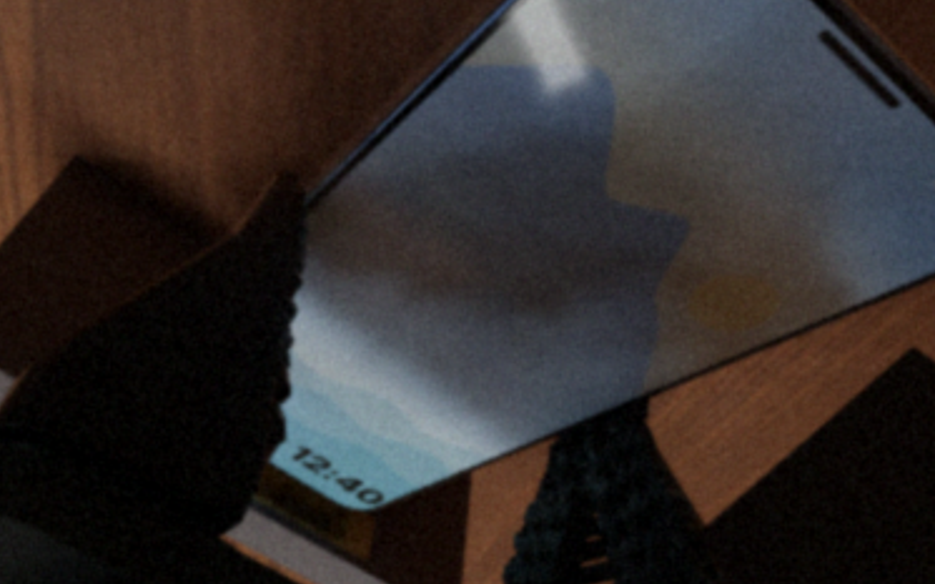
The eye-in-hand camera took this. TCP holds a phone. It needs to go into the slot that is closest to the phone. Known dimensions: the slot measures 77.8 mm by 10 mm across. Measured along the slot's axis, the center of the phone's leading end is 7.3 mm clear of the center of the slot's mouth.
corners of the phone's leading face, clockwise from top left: (152, 363), (351, 485), (345, 512), (139, 388)
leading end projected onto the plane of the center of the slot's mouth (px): (238, 448)
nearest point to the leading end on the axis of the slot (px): (247, 453)
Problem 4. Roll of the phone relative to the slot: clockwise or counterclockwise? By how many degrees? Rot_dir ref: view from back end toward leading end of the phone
clockwise, 1°
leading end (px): (251, 439)
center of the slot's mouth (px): (233, 461)
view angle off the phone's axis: 34°
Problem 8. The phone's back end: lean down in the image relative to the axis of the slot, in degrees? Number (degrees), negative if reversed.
0
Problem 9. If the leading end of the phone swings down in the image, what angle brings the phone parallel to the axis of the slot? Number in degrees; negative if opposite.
0
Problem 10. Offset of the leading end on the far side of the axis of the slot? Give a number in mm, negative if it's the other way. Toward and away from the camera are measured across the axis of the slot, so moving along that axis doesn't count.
3.3
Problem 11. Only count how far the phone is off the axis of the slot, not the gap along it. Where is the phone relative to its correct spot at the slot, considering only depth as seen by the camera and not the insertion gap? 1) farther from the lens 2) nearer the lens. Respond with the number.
1
